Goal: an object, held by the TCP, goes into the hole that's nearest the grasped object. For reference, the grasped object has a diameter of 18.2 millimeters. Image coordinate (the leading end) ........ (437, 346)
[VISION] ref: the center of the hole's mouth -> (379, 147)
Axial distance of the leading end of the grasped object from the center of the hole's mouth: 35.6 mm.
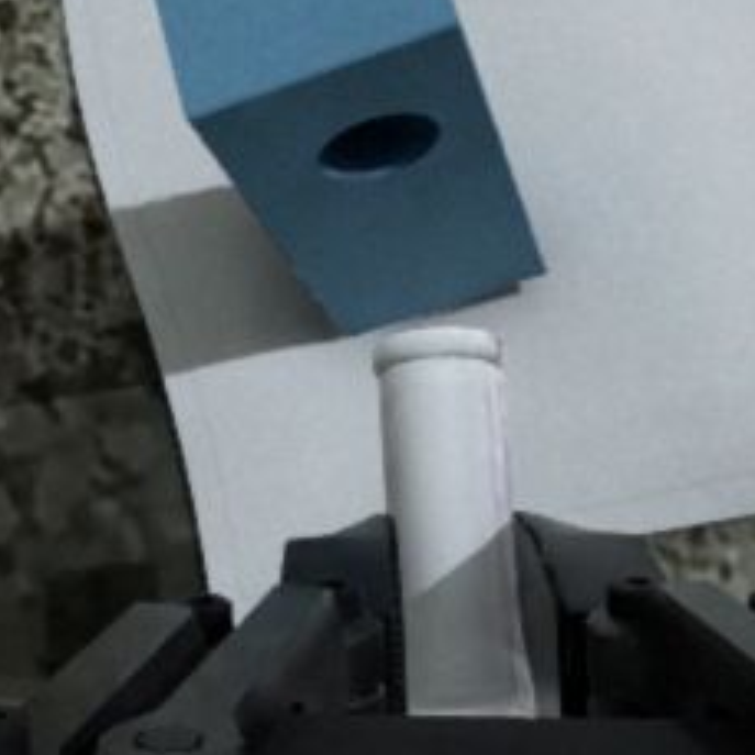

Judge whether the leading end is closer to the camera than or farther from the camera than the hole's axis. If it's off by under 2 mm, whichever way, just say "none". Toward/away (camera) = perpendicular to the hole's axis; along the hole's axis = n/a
closer
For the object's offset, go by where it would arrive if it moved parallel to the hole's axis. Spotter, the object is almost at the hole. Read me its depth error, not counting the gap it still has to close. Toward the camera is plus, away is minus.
+6.5 mm
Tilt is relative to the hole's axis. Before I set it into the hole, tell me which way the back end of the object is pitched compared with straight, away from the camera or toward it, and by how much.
Away from the camera by 3°
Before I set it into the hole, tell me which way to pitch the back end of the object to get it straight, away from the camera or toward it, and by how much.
Toward the camera by 3°
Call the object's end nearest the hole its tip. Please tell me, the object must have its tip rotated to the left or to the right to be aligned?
To the left.
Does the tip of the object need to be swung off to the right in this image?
No.
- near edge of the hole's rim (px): (370, 119)
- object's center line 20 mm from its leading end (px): (448, 489)
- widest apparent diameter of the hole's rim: 127 px
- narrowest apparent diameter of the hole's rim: 57 px
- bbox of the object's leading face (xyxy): [372, 326, 503, 365]
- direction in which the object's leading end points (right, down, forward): [-0.01, -0.91, 0.42]
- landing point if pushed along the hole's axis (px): (369, 129)
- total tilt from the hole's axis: 13°
